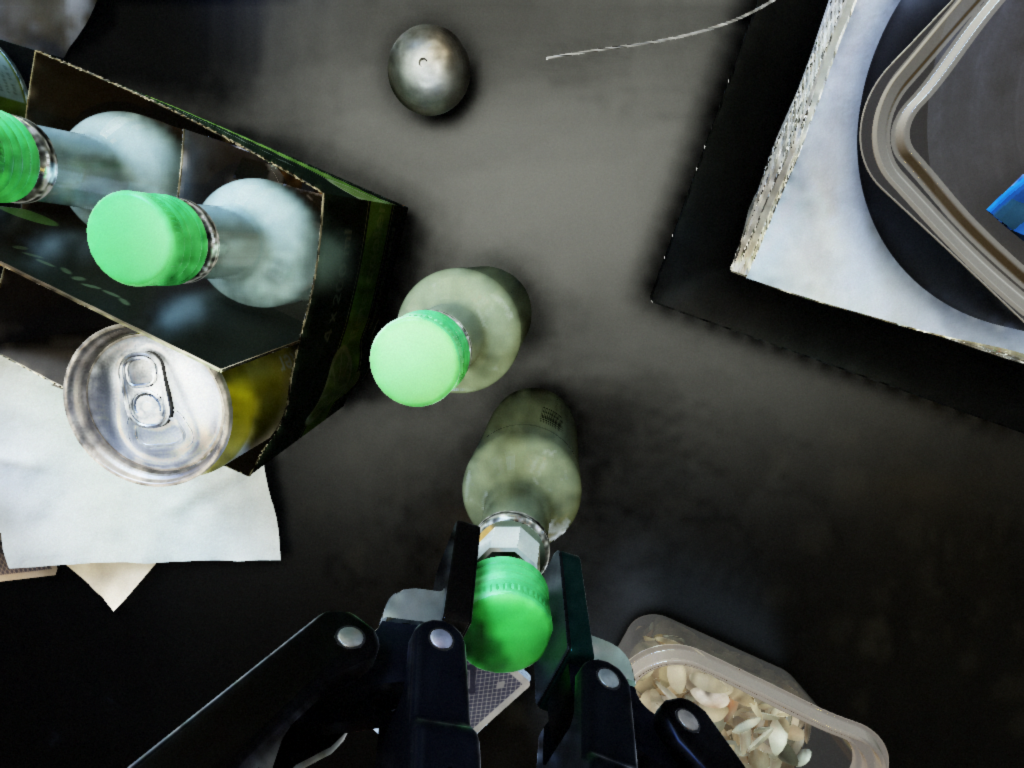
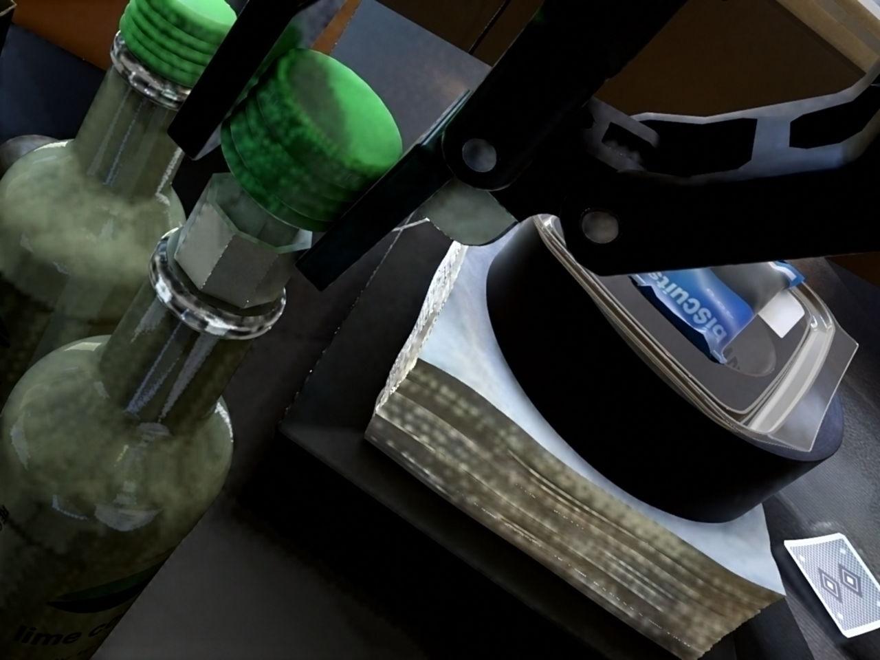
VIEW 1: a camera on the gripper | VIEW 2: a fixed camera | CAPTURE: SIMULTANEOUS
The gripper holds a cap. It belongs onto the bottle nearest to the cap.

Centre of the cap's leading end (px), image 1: (501, 593)
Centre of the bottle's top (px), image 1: (504, 578)
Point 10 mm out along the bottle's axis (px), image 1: (501, 596)
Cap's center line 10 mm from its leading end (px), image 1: (502, 616)
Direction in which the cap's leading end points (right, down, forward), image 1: [-0.05, -0.30, 0.95]
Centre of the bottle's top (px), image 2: (261, 210)
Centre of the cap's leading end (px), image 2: (283, 174)
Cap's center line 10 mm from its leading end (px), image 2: (318, 136)
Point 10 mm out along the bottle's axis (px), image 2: (288, 167)
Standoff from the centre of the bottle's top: 8.3 mm
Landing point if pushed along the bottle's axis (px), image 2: (261, 210)
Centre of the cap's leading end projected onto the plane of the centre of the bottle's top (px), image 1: (504, 577)
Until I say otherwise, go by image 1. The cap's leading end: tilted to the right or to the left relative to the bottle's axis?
Left
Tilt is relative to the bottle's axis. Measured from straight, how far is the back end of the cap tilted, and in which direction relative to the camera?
4°, away from the camera
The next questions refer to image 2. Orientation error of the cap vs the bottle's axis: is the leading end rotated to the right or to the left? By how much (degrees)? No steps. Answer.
9° left
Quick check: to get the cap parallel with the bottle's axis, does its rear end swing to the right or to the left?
Left
